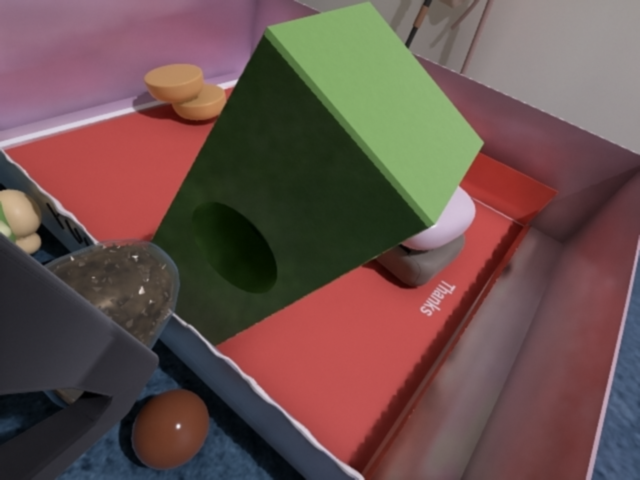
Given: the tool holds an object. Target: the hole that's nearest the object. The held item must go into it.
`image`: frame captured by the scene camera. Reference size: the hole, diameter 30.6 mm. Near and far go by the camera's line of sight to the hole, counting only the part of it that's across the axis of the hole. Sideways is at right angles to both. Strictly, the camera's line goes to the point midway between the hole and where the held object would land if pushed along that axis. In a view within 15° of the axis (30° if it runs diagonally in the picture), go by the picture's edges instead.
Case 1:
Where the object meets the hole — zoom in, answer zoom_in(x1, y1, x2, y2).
zoom_in(40, 70, 330, 360)
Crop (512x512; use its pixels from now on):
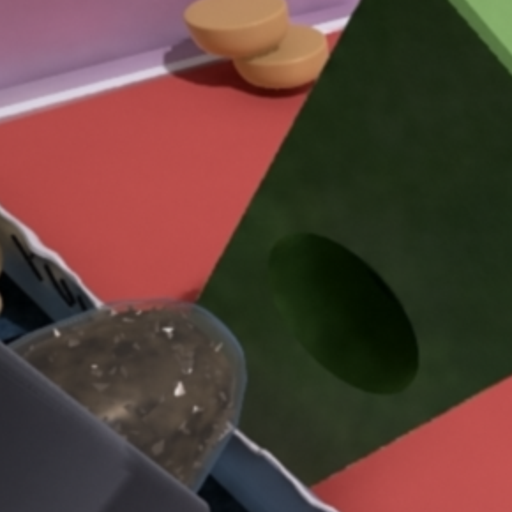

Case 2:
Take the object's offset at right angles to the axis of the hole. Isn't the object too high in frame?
Yes

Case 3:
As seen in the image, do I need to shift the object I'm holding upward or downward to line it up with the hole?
downward

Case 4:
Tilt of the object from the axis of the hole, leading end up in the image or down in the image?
Up

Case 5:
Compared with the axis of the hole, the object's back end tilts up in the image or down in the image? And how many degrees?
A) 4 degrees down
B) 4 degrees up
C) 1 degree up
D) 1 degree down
A

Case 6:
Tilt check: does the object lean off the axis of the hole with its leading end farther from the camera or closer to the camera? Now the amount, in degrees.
5 degrees closer

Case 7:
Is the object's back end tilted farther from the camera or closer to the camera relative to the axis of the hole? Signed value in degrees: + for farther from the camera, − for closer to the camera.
5

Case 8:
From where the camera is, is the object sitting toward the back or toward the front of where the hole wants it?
back

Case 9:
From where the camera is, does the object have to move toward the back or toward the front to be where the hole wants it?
front
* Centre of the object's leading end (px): (214, 334)
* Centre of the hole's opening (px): (340, 318)
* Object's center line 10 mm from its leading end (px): (157, 381)
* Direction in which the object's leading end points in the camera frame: [0.52, -0.61, 0.60]
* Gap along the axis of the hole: 15.3 mm
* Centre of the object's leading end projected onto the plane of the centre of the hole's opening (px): (289, 280)
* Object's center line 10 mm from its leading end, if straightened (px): (155, 376)
